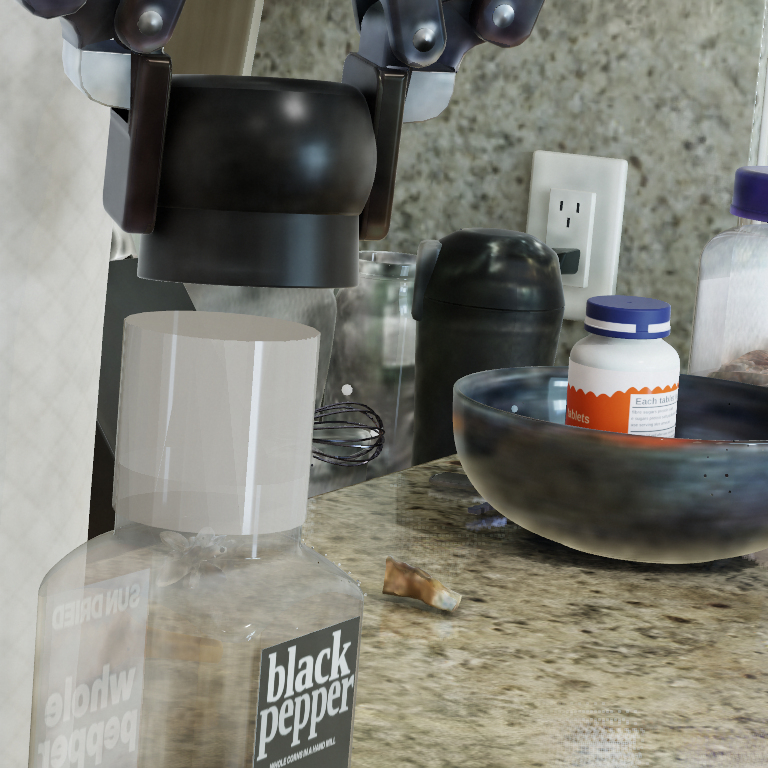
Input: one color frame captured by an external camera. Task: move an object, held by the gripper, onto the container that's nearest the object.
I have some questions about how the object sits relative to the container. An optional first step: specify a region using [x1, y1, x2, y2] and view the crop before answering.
[80, 30, 450, 400]
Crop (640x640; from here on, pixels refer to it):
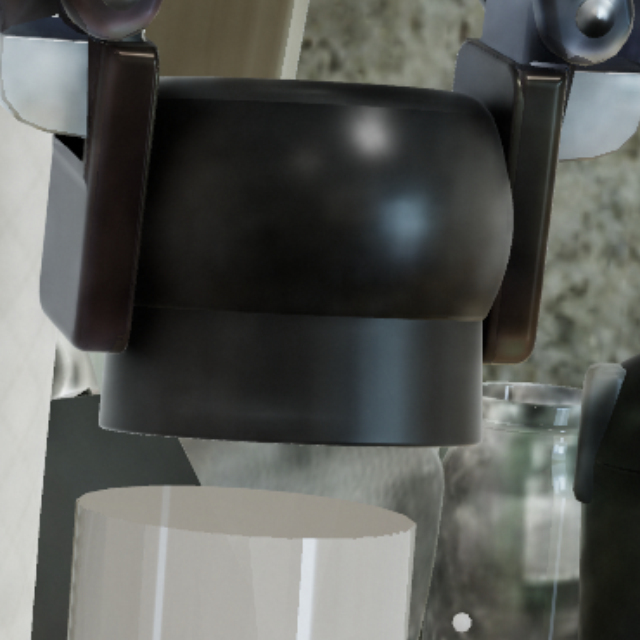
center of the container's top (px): (247, 511)
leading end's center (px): (290, 435)
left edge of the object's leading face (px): (98, 426)
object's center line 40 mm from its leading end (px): (304, 111)
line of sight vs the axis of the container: 82°
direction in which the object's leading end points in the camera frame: [-0.05, 1.00, 0.09]
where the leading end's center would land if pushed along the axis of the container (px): (285, 509)
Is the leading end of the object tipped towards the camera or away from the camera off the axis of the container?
towards
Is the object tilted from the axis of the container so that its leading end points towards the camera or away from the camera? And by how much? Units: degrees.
towards, 4°
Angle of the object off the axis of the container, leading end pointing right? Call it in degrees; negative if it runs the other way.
2
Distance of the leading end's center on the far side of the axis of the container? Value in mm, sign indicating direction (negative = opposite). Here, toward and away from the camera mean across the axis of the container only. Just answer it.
4.0
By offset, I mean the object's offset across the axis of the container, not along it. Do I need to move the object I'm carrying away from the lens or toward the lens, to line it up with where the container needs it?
I need to move it toward the lens.
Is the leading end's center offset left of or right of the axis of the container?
right
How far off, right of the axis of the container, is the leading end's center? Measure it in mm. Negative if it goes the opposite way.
4.7
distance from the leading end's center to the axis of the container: 6.2 mm
